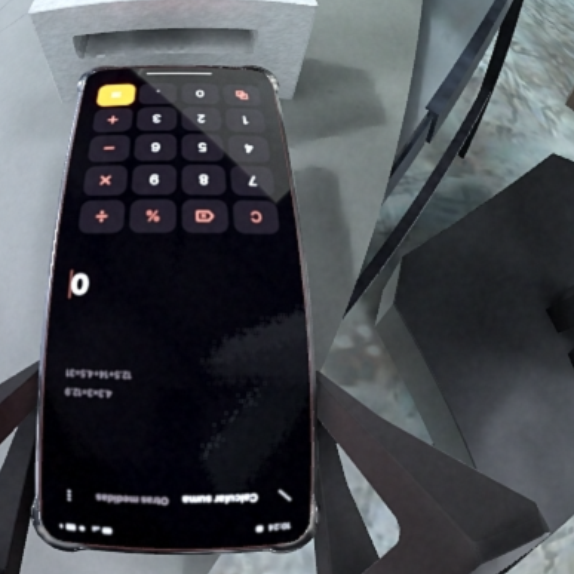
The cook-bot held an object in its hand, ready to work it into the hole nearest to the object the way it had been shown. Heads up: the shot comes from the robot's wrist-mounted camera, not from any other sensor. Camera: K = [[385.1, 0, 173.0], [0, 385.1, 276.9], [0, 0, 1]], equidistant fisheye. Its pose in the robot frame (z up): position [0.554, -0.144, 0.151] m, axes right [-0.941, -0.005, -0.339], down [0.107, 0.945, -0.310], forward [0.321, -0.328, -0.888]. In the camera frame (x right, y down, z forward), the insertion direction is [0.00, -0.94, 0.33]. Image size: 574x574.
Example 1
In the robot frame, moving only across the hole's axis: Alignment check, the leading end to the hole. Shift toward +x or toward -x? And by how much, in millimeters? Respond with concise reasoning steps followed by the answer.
Move to the right ≈ -5.5 mm, along [-0.94, 0.00, -0.35]
Move away from the viewer ≈ 1.8 mm, along [0.35, 0.00, -0.94]
x: -5.5 × -0.94 + 1.8 × 0.35 = 5.8 mm
Answer: +x, 5.8 mm
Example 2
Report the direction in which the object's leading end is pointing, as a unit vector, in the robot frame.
[0.00, -1.00, 0.00]
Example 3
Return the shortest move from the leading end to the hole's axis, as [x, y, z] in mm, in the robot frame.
[5.8, 0.0, 0.2]
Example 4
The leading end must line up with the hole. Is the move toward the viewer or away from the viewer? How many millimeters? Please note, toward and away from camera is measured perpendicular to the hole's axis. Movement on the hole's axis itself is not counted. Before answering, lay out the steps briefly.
Leading end at (178, 69), hole at (165, 41)
Gap along the axis ≈ 22.7 mm
Pushed straight in, it lands at (178, 38)
Its miss has a component of 3.2 px toward the viewer
Scale that way ≈ 1.75 px/mm
Offset = 3.2 / 1.75 = 1.8 mm
Answer: away, 1.8 mm
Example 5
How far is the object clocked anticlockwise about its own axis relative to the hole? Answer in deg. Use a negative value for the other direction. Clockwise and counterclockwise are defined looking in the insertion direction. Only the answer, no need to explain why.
-1
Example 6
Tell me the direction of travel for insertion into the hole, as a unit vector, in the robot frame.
[0.00, -1.00, 0.00]
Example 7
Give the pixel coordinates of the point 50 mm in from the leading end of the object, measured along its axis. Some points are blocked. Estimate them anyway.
(177, 169)
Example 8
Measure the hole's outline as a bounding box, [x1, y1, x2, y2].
[71, 29, 260, 59]
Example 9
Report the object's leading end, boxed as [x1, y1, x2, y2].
[92, 64, 263, 81]
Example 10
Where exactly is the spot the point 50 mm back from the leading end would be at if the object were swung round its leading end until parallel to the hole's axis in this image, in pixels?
(178, 168)
